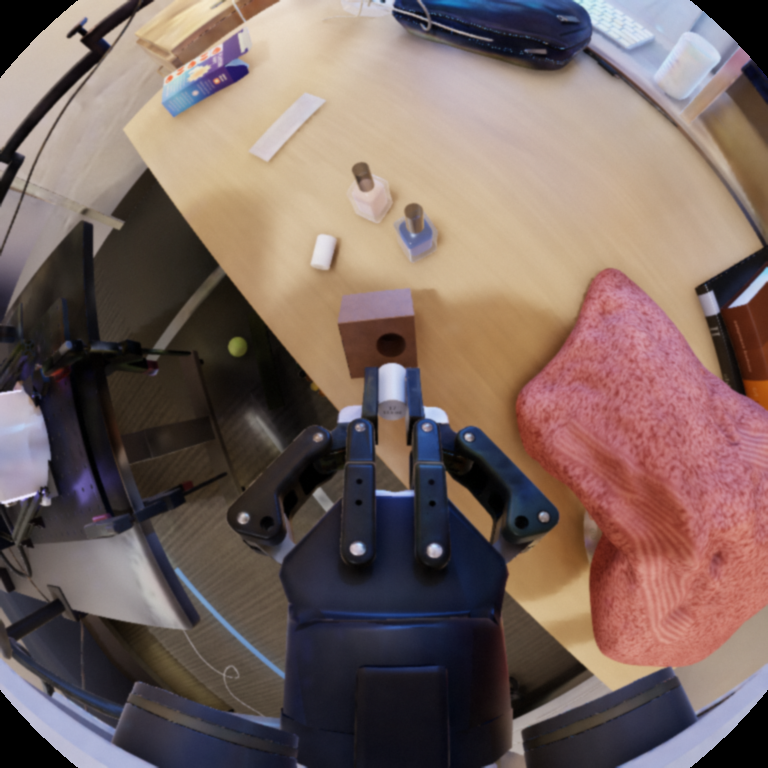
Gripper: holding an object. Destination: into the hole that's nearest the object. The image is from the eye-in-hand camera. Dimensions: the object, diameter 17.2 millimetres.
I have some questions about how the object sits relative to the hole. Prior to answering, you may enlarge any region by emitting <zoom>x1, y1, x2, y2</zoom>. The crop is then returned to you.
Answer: <zoom>330, 310, 470, 450</zoom>
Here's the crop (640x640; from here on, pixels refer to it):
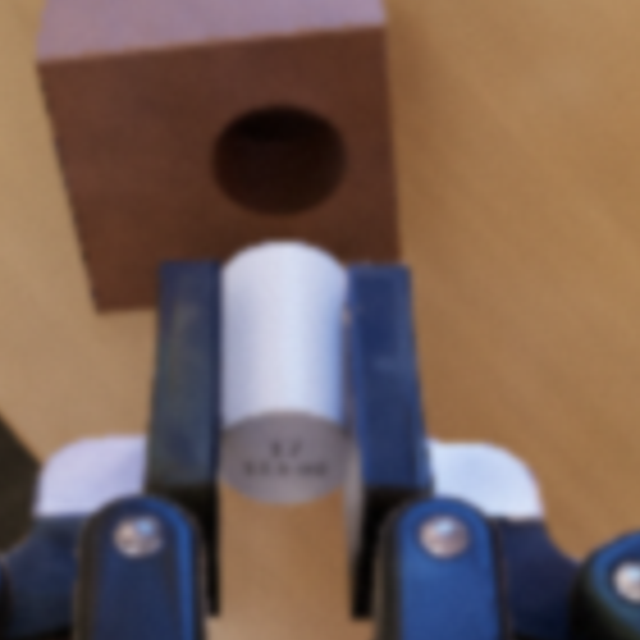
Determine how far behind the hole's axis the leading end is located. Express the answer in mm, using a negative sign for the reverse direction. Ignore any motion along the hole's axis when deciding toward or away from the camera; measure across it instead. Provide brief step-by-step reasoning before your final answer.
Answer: Leading end at (282, 293), hole at (279, 161)
Gap along the axis ≈ 19.3 mm
Pushed straight in, it lands at (279, 197)
Its miss has a component of 35.8 px away from the viewer
Scale that way ≈ 5.92 px/mm
Offset = 35.8 / 5.92 = 6.0 mm
Answer: +6.0
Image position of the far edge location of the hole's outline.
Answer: (281, 215)
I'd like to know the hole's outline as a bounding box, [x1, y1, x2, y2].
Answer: [210, 105, 347, 215]
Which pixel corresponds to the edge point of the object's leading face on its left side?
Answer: (214, 295)
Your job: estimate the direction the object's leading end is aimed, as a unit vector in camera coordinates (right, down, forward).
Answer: [0.01, -0.70, 0.71]
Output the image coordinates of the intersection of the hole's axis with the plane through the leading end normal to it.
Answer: (283, 257)
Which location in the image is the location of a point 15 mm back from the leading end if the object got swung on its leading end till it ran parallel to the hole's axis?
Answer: (286, 379)
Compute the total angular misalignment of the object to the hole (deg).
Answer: 1
